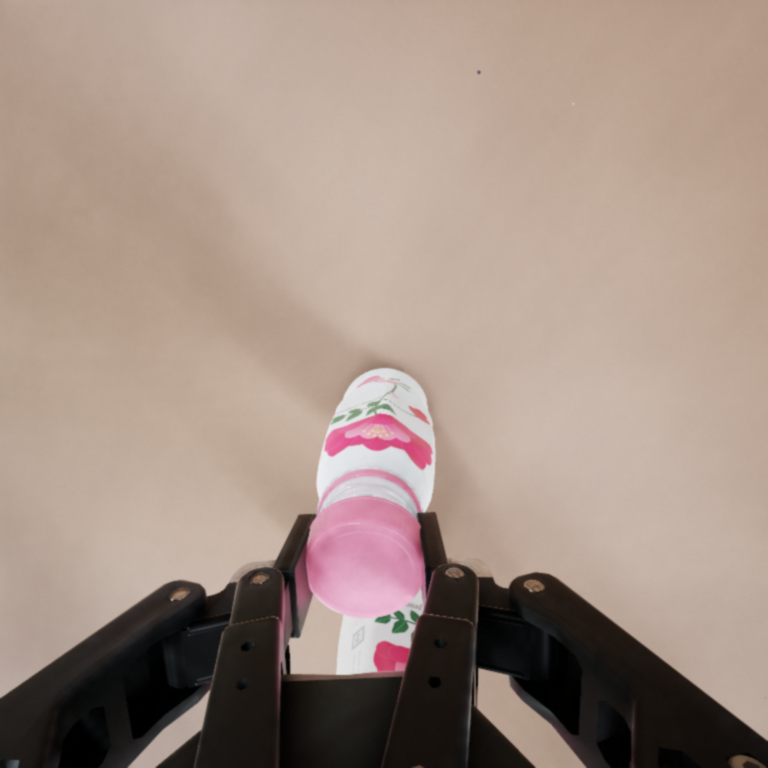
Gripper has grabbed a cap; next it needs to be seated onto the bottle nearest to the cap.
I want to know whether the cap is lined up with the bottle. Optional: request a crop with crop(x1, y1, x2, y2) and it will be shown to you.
crop(260, 470, 450, 660)
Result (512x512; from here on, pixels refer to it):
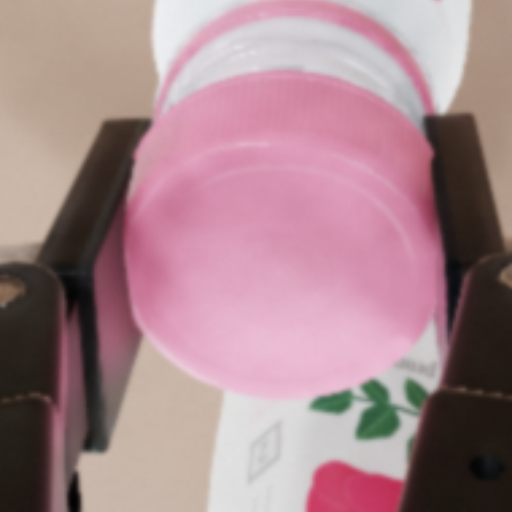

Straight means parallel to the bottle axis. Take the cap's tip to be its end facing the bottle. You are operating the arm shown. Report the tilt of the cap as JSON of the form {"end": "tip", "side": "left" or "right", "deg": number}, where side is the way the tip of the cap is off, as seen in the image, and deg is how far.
{"end": "tip", "side": "left", "deg": 3}

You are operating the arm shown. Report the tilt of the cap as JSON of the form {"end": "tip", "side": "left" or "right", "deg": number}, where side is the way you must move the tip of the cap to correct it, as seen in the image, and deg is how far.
{"end": "tip", "side": "right", "deg": 3}

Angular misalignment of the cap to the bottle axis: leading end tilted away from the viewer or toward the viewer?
Toward
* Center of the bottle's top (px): (288, 186)
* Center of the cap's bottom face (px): (285, 208)
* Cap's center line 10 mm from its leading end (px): (281, 266)
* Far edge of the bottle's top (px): (271, 303)
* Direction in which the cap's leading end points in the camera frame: [0.01, -0.32, 0.95]
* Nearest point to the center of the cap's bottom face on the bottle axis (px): (285, 208)
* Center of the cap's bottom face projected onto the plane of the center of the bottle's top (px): (288, 185)
